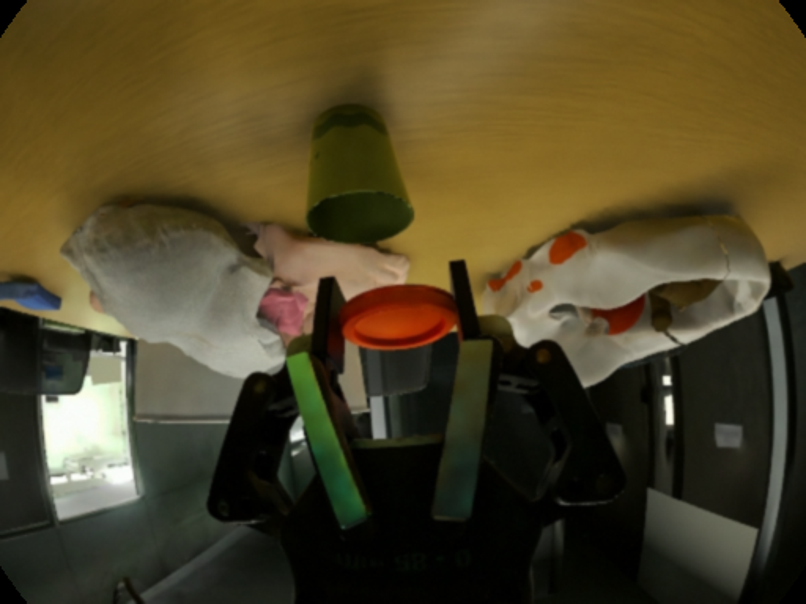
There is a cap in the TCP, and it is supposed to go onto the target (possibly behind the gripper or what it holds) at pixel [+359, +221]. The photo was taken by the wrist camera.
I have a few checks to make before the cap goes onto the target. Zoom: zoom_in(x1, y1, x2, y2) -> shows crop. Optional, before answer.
zoom_in(270, 120, 510, 360)
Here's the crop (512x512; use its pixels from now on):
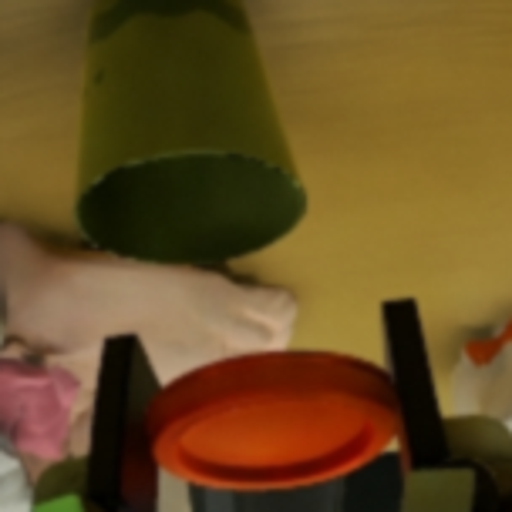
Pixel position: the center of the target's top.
x=190, y=216
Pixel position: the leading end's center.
x=273, y=414
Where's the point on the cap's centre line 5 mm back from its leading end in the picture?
x=275, y=437
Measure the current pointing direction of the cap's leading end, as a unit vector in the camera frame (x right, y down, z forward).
[-0.10, -0.88, 0.46]
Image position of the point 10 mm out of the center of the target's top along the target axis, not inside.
x=192, y=264
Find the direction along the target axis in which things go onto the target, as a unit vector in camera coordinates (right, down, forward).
[-0.08, -0.97, 0.23]
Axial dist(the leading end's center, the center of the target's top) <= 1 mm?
No
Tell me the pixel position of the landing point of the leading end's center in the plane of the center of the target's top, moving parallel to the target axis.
x=260, y=255
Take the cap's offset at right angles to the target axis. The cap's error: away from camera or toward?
Away from the camera.
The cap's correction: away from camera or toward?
Toward the camera.
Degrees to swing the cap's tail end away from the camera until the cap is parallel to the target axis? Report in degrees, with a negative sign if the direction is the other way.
14
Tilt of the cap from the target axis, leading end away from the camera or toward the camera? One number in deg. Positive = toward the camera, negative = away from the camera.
-14
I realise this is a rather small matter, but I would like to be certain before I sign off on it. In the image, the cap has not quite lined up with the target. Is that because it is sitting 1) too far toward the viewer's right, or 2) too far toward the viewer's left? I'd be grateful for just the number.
1
